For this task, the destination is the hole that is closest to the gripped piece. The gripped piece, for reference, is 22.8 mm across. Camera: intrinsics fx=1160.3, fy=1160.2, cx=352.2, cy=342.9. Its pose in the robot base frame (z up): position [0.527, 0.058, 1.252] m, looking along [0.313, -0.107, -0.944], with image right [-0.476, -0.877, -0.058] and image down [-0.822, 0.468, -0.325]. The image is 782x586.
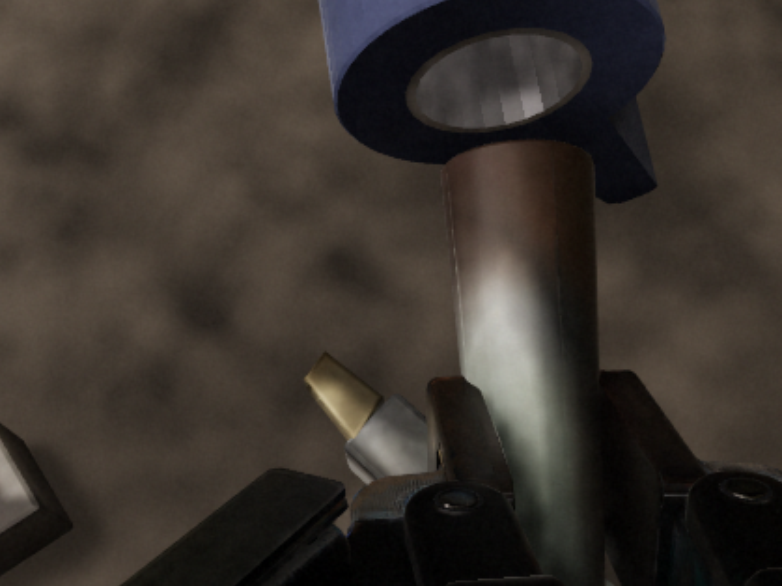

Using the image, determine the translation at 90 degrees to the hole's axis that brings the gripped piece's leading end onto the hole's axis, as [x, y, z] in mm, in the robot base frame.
[0.1, 0.4, 1.6]

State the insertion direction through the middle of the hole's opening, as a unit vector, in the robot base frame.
[0.93, -0.36, 0.00]

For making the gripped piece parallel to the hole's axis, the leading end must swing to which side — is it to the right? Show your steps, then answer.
Leading end at x=516, y=168
50 mm back along its center line: x=538, y=504
If it were straight, that would be at x=582, y=495
The difference has a component of 45.6 px to the left
At about 7.37 px/mm, that's 45.6 / 7.37 = 6.2 mm
Its tail end leans asin(6.2 / 50) = 7° that way, so its leading end points to the right
Answer: No

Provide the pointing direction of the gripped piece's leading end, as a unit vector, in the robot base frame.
[0.88, -0.45, 0.10]

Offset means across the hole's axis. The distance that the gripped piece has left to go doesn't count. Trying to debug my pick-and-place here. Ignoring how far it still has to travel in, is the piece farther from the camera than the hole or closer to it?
Farther

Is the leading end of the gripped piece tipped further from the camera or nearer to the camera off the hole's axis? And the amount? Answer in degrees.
Nearer, 5 degrees

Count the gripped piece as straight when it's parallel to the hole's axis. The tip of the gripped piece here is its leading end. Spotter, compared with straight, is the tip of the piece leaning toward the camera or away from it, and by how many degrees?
Toward the camera, 5°

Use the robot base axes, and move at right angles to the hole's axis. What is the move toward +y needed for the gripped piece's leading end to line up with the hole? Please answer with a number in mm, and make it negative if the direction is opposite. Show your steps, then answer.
Move to the right ≈ -0.1 mm, along [-0.35, -0.92, 0.16]
Move further from the camera ≈ -1.6 mm, along [-0.06, -0.15, -0.99]
y: -0.1 × -0.92 + -1.6 × -0.15 = 0.3 mm
Answer: 0.3

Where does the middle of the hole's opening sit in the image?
x=498, y=84

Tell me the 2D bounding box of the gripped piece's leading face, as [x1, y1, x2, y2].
[440, 137, 593, 195]

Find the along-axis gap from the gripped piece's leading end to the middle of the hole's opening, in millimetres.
13.6 mm

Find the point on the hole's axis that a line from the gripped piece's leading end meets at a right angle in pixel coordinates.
x=514, y=163

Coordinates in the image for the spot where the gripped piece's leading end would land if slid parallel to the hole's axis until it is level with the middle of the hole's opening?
x=500, y=89
